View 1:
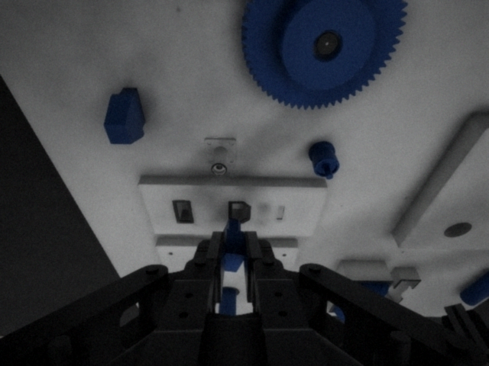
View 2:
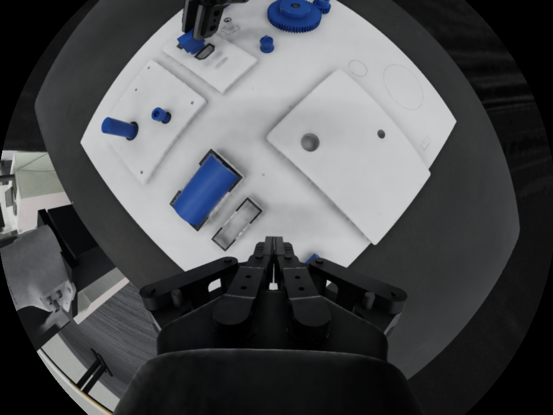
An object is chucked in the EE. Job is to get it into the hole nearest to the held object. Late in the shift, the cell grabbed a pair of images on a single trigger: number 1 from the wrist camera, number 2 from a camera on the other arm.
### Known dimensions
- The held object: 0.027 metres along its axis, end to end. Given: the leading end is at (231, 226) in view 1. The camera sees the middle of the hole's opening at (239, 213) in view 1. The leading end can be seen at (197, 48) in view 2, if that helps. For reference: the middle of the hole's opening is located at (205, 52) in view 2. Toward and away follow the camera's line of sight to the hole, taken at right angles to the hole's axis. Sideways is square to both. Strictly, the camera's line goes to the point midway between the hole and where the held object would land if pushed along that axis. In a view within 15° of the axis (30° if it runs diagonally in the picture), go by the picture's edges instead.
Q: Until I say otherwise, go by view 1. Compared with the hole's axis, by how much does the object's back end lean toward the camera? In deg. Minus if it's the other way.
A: -2

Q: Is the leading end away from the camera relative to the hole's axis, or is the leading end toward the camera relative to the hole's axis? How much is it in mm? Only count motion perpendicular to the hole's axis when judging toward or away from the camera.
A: away, 4 mm

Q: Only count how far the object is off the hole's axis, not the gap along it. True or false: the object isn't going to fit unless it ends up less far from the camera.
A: True

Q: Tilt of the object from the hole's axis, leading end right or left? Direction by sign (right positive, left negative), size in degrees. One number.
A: -1

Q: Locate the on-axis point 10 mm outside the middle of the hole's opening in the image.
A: (239, 225)

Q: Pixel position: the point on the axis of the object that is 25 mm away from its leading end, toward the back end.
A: (231, 260)

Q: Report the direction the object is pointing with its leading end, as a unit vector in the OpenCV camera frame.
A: [-0.02, -0.72, 0.70]

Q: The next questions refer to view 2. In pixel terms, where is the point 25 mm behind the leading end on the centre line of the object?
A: (188, 36)

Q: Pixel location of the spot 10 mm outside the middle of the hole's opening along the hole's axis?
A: (202, 47)

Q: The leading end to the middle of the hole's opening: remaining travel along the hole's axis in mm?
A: 8 mm

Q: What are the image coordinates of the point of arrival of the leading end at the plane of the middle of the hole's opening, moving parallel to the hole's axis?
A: (200, 52)

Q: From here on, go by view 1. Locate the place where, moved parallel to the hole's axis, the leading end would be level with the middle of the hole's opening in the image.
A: (232, 216)
